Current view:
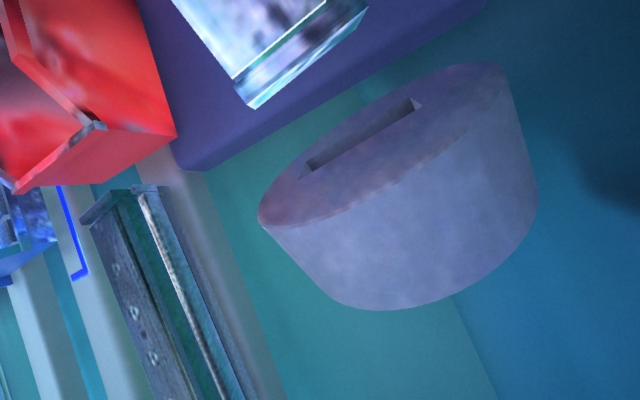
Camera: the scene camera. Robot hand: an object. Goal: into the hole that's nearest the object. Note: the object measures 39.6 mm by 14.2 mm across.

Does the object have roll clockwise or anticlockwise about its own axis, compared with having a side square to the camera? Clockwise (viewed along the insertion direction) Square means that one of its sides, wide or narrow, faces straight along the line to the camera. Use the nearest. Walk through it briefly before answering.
Across its leading end, its midline runs from [251, 107] to [362, 17]
Square to the camera, that would run from [254, 108] to [364, 11]
So it's rolled about 11° anticlockwise
Answer: Anticlockwise
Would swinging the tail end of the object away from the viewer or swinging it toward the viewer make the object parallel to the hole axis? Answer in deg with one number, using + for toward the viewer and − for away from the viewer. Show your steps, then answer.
If it were straight, the object would be seen about 94° from end-on
It's seen about 100° from end-on
Its tail end leans 100 - 94 = 6° away from the viewer, so its leading end points toward the viewer
Answer: 6
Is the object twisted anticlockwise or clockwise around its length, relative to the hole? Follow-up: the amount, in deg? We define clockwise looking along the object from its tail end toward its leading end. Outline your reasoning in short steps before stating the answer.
Across its leading end, its midline runs from [251, 107] to [362, 17]
Matched to the hole, that would run from [257, 107] to [365, 8]
So it's rolled about 18° anticlockwise
Answer: Anticlockwise, 18°
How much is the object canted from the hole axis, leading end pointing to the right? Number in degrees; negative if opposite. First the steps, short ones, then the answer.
Leading end at [305, 63]
10 mm back along its center line: [282, 29]
If it were straight, that would be at [283, 28]
The difference has a component of 1.5 px to the left
At about 3.87 px/mm, that's 1.5 / 3.87 = 0.4 mm
Its tail end leans asin(0.4 / 10) = 2° that way, so its leading end points to the right
Answer: 2
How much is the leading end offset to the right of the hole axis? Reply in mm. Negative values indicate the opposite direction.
-0.4
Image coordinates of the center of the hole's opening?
[352, 139]
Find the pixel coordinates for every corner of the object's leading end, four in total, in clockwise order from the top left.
[246, 104], [370, 4], [355, 28], [255, 109]
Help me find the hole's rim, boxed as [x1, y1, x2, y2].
[297, 96, 423, 180]
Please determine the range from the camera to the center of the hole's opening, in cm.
8.0 cm
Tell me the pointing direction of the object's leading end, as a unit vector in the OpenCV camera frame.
[0.59, 0.76, 0.27]
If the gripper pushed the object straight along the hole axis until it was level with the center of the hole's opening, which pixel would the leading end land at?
[352, 140]
